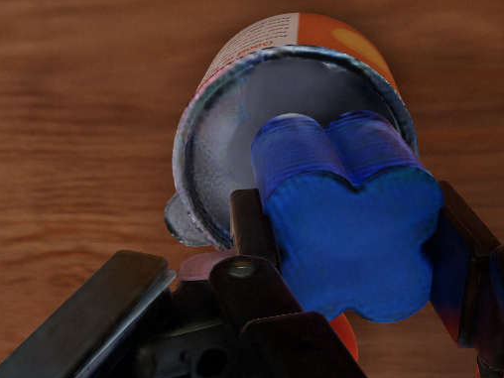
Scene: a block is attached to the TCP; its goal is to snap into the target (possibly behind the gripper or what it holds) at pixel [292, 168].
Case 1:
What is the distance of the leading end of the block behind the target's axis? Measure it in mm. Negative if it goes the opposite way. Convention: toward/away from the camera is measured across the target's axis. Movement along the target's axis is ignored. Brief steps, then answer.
Leading end at (322, 180), target at (292, 168)
Gap along the axis ≈ 5.0 mm
Pushed straight in, it lands at (321, 173)
Its miss has a component of 5.7 px away from the viewer
Scale that way ≈ 3.57 px/mm
Offset = 5.7 / 3.57 = 1.6 mm
=> 1.6
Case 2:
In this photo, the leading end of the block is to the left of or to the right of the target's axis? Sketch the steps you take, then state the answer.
Leading end at (322, 180), target at (292, 168)
Gap along the axis ≈ 5.0 mm
Pushed straight in, it lands at (321, 173)
Its miss has a component of 29.3 px to the right
Scale that way ≈ 3.83 px/mm
Offset = 29.3 / 3.83 = 7.7 mm
=> right
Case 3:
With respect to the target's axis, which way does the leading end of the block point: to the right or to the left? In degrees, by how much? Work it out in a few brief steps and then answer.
Leading end at (322, 180)
30 mm back along its center line: (343, 230)
If it were straight, that would be at (324, 229)
The difference has a component of 19.5 px to the right
At about 4.61 px/mm, that's 19.5 / 4.61 = 4.2 mm
Its tail end leans asin(4.2 / 30) = 8° that way, so its leading end points to the left
=> 8° left
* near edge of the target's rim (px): (292, 58)
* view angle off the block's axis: 24°
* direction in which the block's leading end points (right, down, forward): [0.01, -0.44, 0.90]
